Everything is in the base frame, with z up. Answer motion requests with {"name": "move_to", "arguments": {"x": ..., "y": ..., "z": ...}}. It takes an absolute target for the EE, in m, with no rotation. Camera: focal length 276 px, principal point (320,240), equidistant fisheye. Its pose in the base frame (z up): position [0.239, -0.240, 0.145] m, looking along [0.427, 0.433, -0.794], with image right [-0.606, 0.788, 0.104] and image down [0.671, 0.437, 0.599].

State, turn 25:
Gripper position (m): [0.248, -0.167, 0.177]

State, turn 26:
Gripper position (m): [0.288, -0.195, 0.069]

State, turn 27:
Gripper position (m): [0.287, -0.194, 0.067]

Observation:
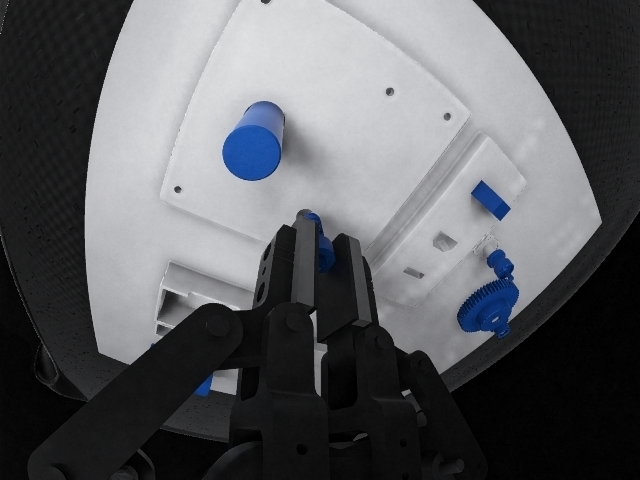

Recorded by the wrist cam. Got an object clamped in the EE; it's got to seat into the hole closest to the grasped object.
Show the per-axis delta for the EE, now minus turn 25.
[0.039, -0.027, -0.110]

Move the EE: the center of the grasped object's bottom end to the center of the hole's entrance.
{"name": "move_to", "arguments": {"x": 0.291, "y": -0.193, "z": 0.058}}

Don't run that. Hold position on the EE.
{"name": "move_to", "arguments": {"x": 0.287, "y": -0.194, "z": 0.067}}
